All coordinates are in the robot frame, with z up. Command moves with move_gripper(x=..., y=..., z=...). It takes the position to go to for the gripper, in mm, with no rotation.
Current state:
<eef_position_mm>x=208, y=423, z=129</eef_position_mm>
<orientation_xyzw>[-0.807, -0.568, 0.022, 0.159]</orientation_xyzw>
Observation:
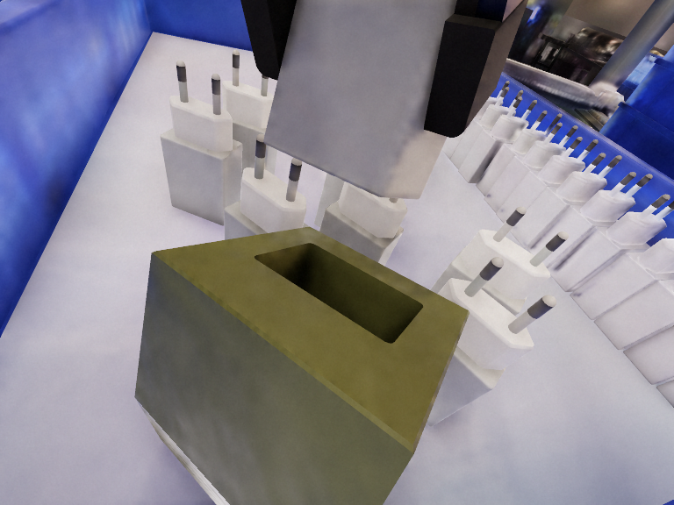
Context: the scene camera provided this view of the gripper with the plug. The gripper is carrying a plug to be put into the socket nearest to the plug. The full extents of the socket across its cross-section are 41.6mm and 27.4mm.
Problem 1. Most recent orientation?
[-0.807, -0.568, 0.022, 0.159]
